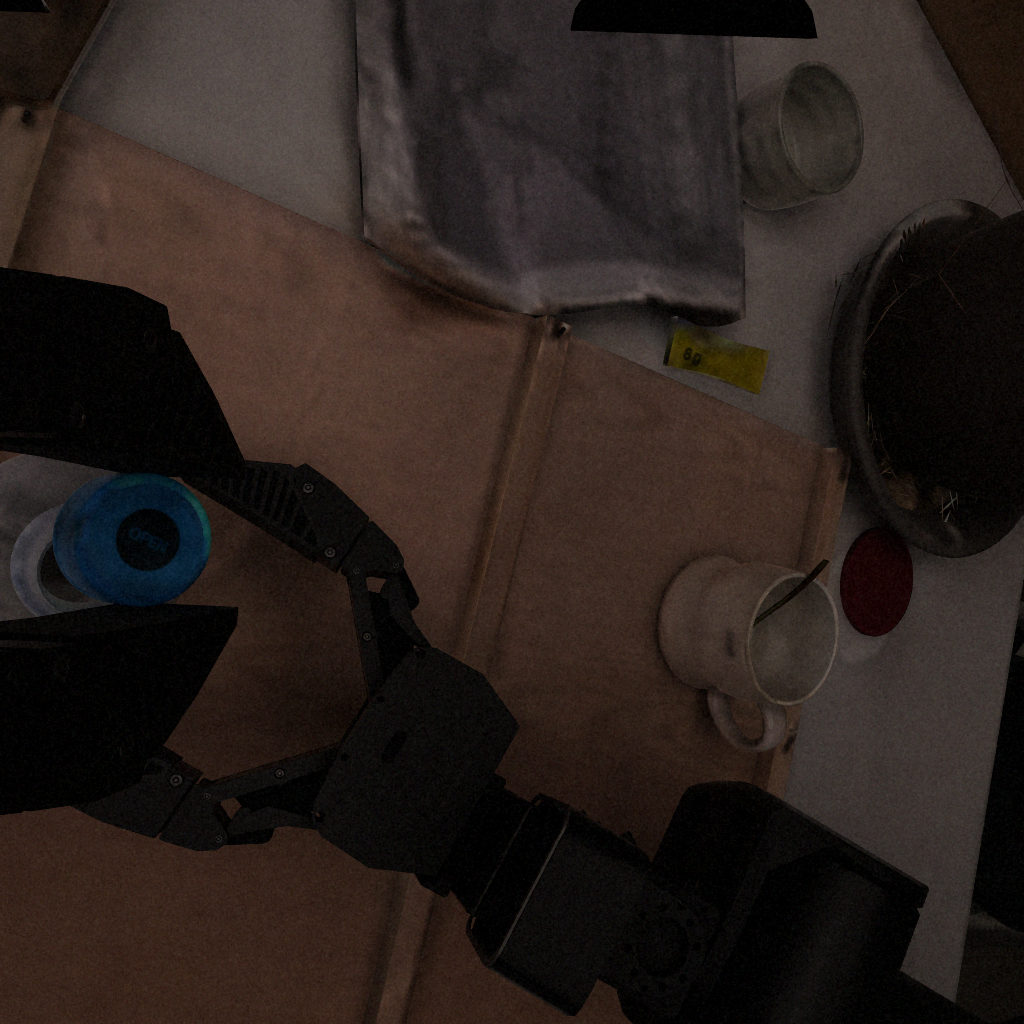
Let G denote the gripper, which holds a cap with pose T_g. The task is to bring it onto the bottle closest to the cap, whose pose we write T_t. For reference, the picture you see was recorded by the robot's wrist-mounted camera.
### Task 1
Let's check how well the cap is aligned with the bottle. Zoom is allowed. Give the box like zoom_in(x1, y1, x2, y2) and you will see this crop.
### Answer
zoom_in(0, 390, 330, 720)
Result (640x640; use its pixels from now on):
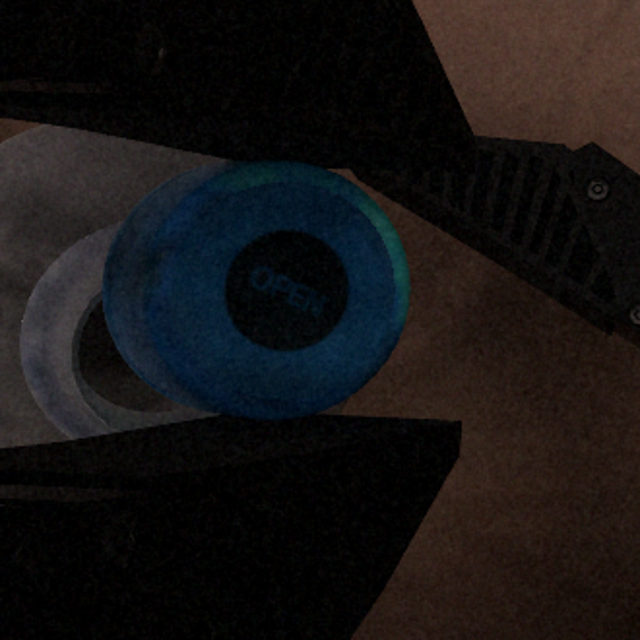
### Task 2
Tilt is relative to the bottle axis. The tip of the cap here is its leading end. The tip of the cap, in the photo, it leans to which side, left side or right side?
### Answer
left
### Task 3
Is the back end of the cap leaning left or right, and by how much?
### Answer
Right, 11°
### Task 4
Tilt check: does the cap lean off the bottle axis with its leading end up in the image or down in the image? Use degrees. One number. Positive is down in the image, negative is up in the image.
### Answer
2
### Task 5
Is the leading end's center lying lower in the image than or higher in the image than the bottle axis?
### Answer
higher
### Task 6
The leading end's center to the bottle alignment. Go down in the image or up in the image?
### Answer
down
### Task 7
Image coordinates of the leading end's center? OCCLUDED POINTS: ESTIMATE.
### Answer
(238, 287)
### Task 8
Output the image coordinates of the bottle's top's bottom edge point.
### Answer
(177, 450)
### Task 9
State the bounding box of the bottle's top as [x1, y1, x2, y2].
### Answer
[62, 254, 280, 450]
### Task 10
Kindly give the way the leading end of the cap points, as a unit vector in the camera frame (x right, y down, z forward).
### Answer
[-0.67, 0.00, 0.74]
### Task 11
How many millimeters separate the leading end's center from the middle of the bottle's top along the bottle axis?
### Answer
Unclear when looking along the axis: about 0 to 24 mm. A look from the side would help.
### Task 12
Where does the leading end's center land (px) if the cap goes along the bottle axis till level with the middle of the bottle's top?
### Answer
(227, 281)
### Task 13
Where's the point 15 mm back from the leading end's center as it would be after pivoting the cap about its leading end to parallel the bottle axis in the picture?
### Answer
(256, 296)
